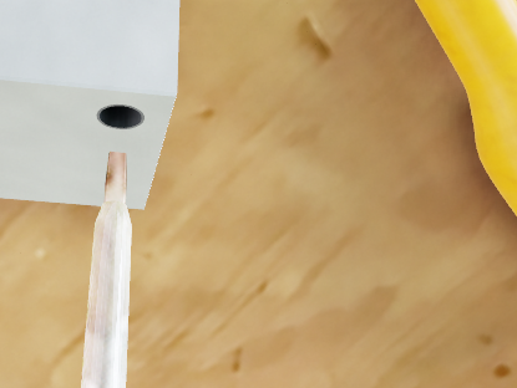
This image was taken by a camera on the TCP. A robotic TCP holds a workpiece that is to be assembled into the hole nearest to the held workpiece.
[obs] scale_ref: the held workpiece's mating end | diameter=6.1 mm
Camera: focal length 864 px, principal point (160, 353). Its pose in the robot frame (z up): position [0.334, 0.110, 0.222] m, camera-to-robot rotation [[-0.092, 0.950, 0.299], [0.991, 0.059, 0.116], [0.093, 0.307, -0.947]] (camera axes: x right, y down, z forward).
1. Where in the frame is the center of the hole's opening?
(120, 117)

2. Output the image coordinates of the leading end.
(117, 152)

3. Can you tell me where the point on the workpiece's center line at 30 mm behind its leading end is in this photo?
(105, 348)

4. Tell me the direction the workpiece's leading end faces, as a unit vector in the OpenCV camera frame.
[0.04, -0.97, 0.24]

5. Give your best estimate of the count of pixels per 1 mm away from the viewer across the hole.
3.2

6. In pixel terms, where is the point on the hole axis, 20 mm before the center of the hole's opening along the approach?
(115, 236)

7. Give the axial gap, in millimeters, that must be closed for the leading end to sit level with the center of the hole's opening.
9.0 mm

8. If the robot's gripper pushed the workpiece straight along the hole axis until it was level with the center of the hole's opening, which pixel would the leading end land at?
(120, 98)

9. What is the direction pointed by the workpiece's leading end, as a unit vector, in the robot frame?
[-0.85, 0.01, -0.52]

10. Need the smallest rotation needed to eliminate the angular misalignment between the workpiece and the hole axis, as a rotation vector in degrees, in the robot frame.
[0, 0, 1]

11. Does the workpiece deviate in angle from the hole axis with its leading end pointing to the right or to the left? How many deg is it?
Right, 1 deg

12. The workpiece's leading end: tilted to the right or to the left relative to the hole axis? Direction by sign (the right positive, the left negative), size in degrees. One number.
1

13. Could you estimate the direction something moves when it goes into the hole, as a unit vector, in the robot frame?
[-0.85, 0.00, -0.52]

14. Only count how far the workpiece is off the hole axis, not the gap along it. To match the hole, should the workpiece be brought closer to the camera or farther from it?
Farther

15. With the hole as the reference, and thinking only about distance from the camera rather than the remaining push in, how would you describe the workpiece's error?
Closer to the camera than the target
